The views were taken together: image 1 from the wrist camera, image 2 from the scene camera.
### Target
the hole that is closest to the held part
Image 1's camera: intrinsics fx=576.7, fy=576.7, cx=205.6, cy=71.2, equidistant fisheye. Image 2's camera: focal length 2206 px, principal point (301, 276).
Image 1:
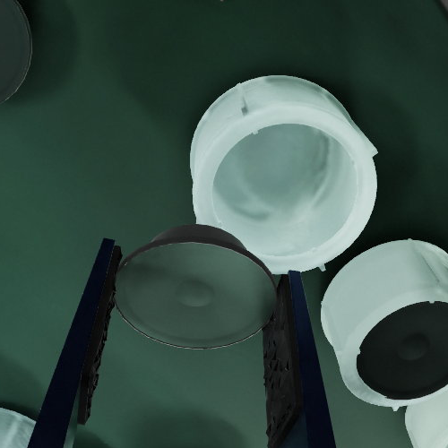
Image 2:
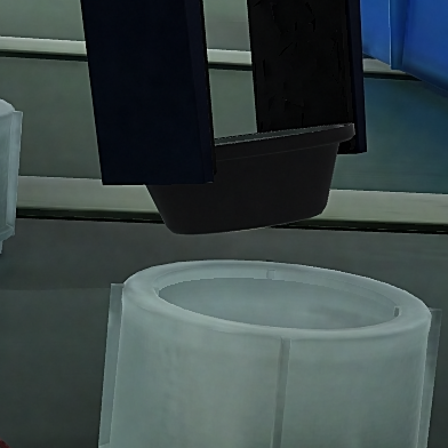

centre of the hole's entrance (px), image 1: (286, 195)
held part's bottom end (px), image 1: (197, 257)
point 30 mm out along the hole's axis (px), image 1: (298, 236)
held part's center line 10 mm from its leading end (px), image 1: (195, 279)
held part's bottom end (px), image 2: (248, 227)
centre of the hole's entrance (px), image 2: (277, 295)
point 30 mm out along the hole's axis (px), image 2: (291, 150)
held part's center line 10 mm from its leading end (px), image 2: (242, 182)
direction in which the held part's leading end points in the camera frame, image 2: [0.13, 0.99, 0.10]
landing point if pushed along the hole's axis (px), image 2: (245, 254)
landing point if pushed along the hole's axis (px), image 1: (198, 249)
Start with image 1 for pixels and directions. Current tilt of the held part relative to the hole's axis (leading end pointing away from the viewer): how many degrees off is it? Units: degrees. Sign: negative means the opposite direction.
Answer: -15
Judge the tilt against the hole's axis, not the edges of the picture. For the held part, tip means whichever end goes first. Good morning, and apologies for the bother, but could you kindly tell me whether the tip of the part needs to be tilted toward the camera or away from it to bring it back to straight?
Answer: Away
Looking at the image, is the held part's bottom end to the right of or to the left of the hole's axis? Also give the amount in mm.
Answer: left, 32 mm
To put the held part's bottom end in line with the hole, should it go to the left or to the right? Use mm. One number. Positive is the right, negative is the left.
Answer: +32
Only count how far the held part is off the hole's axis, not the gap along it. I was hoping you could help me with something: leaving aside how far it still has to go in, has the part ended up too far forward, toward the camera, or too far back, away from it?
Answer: back
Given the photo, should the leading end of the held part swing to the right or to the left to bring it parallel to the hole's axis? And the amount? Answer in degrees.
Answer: left, 3°
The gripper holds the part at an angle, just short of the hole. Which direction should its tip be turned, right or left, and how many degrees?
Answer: Left, 3 degrees
